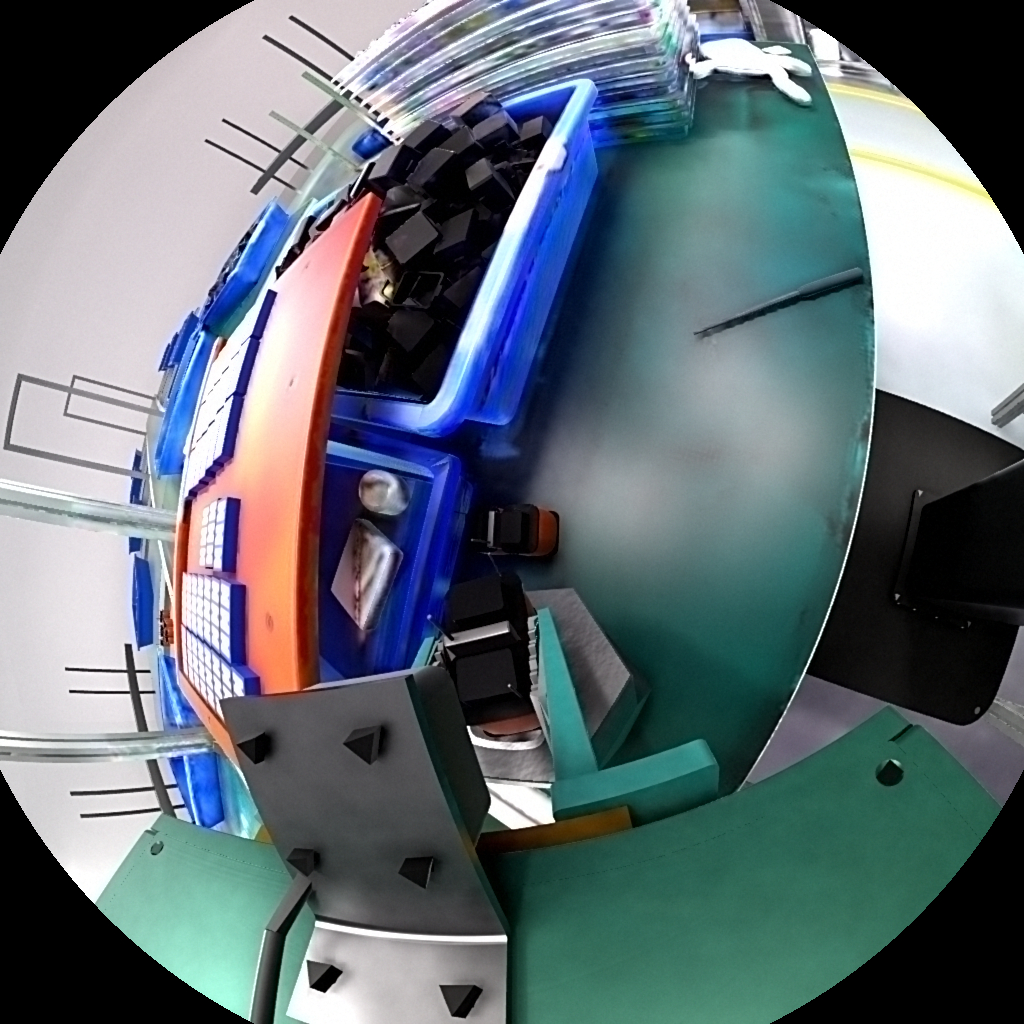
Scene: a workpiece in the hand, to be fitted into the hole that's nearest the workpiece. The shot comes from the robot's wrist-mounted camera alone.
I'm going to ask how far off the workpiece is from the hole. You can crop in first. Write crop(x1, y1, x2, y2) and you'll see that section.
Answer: crop(360, 540, 630, 810)
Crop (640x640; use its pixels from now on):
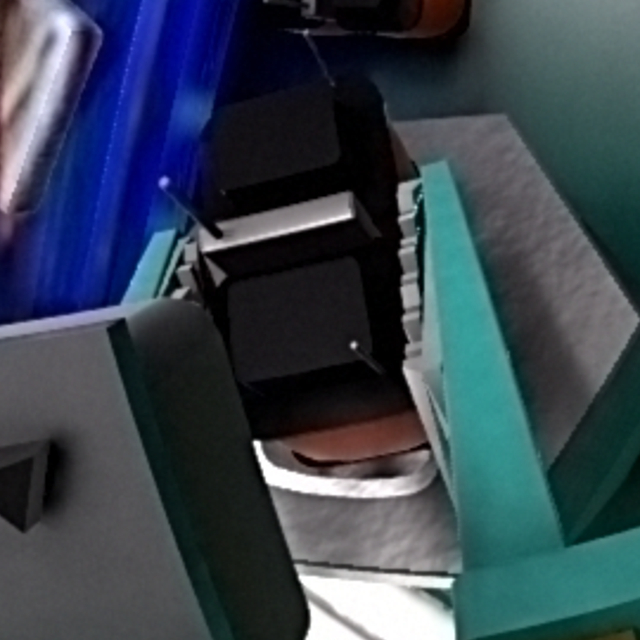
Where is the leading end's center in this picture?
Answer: (359,307)
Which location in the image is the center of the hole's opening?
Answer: (358,328)
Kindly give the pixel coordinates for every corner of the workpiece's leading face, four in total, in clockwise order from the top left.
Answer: (261,191), (415,151), (477,438), (296,474)
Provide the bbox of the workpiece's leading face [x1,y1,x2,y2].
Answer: [261, 151, 477, 474]
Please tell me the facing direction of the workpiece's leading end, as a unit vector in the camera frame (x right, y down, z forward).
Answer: [0.26, 0.63, 0.73]
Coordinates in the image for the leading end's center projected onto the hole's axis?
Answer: (336,306)
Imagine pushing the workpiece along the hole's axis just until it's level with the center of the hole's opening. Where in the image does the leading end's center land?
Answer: (379,328)
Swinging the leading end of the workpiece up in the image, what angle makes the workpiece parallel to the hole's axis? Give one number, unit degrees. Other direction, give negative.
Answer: -3
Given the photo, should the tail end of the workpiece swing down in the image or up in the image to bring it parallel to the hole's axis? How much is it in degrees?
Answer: Up, 3°
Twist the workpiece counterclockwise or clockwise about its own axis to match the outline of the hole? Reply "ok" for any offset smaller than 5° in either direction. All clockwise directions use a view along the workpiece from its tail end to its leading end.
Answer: Clockwise
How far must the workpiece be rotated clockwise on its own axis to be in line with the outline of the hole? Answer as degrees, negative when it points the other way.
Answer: +15
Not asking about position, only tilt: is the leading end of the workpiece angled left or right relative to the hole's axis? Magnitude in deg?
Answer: Left, 3°
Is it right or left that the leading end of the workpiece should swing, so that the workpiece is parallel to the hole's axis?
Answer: Right
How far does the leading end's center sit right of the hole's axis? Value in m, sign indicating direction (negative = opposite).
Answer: +0.004
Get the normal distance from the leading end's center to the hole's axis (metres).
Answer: 0.004 m
